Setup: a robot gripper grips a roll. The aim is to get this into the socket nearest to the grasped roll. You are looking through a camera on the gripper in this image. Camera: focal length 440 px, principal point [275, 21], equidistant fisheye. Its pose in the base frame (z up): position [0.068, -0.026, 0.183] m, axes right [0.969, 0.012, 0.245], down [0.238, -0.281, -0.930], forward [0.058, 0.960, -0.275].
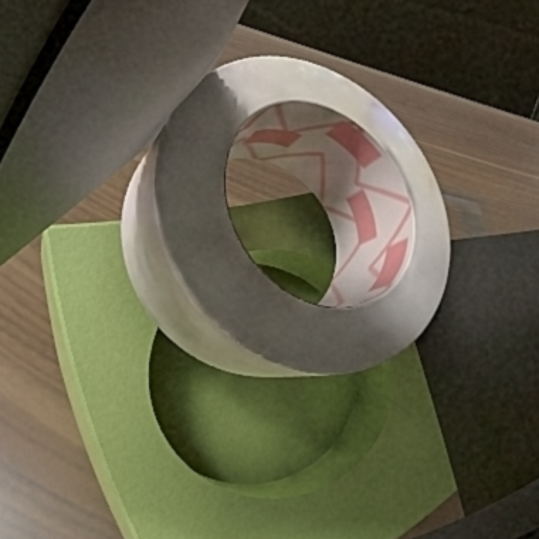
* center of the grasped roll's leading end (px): [262, 237]
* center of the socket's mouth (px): [288, 373]
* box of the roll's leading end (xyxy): [121, 117, 372, 376]
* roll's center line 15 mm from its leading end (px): [295, 218]
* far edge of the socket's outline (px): [387, 332]
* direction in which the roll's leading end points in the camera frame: [-0.48, 0.64, 0.60]
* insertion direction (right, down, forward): [-0.47, 0.64, 0.61]
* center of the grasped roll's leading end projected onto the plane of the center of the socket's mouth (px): [244, 247]
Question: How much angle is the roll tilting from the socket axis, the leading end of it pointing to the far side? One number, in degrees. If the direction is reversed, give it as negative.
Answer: -1
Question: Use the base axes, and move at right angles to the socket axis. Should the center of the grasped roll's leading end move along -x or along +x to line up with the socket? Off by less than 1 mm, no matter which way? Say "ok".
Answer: +x
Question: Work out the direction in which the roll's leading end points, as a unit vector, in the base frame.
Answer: [-0.28, 0.40, -0.88]
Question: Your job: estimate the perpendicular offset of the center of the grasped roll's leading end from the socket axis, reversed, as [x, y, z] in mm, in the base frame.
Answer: [15.7, -26.1, -16.8]
